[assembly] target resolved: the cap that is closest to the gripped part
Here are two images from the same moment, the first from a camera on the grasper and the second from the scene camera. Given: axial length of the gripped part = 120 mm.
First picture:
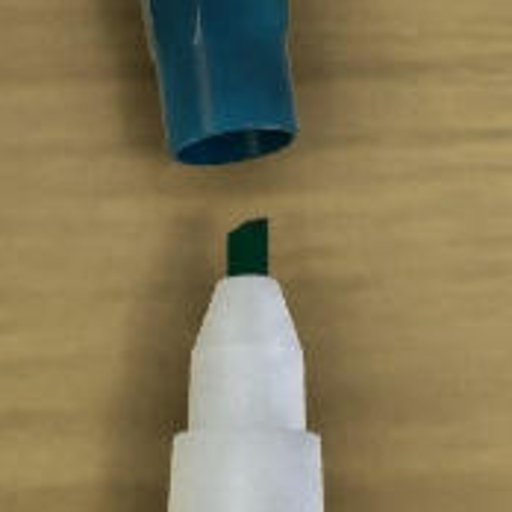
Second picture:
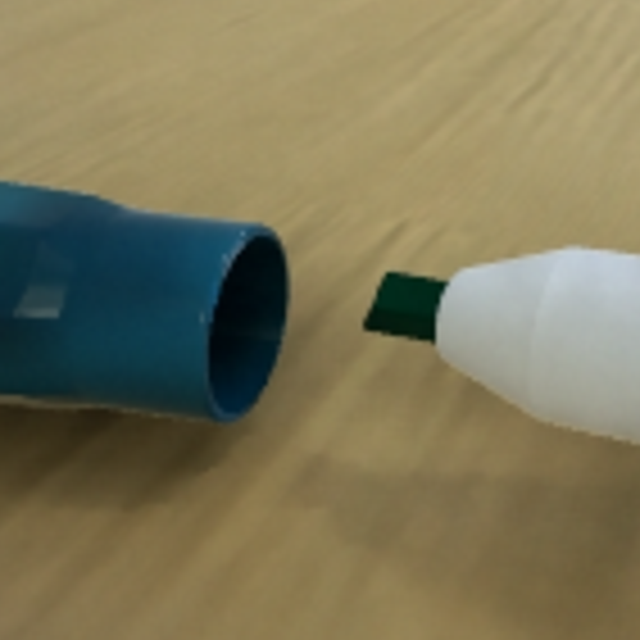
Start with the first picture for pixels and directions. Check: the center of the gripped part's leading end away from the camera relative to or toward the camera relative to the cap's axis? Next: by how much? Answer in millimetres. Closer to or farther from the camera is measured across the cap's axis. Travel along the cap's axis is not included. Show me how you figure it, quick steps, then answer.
The first picture: leading end at (251, 215), cap at (234, 146)
The second picture: leading end at (362, 303), cap at (249, 323)
Let g be the gap along the axis, d the offset away from the first picture's camera, and s the offset to the right in the first picture
s ≈ 0.9 mm
In the first picture it looks 7.5 mm out along the axis: 0.97 g + 0.26 d = 7.5
In the second picture it looks -2.4 mm across the axis (down is positive): 0.69 d - 0.72 s = -2.4
Solving: g = 8.4 mm, d = -2.5 mm
Final answer: toward, 2.5 mm
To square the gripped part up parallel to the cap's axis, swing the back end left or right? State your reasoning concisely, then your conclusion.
Leading end at (251, 215)
30 mm back along its center line: (249, 489)
If it were straight, that would be at (288, 488)
The difference has a component of 39.3 px left
At about 9.31 px/mm, that's 39.3 / 9.31 = 4.2 mm
Its back end leans asin(4.2 / 30) = 8° that way, so its leading end points right
Final answer: right
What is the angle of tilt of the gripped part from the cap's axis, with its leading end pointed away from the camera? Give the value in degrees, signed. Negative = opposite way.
4
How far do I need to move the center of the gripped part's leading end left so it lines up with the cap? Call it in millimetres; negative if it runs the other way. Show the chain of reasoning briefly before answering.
Leading end at (251, 215), cap at (234, 146)
Gap along the axis ≈ 8.4 mm
Pushed straight in, it lands at (241, 139)
Its miss has a component of 8.3 px right
Scale that way ≈ 9.2 px/mm
Offset = 8.3 / 9.2 = 0.9 mm
Final answer: 0.9
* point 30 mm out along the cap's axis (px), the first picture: (270, 415)
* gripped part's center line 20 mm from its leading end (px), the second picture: (625, 350)
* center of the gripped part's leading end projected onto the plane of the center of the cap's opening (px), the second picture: (249, 289)
